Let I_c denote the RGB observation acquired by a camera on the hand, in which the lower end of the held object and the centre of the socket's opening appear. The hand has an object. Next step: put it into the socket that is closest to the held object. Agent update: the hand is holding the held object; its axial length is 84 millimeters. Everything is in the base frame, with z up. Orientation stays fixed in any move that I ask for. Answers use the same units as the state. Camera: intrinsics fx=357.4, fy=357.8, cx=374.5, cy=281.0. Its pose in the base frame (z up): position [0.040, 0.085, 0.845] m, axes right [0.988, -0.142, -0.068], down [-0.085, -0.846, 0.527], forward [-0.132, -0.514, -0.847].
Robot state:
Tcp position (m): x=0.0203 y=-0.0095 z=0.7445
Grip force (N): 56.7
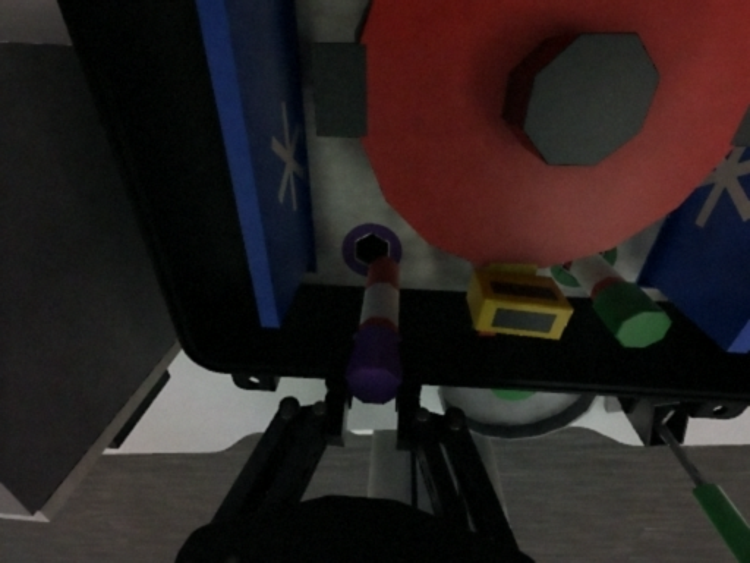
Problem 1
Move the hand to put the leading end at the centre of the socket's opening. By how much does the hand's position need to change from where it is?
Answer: x=-0.0072 y=0.0038 z=-0.0057
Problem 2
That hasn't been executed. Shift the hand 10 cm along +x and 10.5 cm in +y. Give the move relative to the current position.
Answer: x=0.1000 y=0.1050 z=0.0000
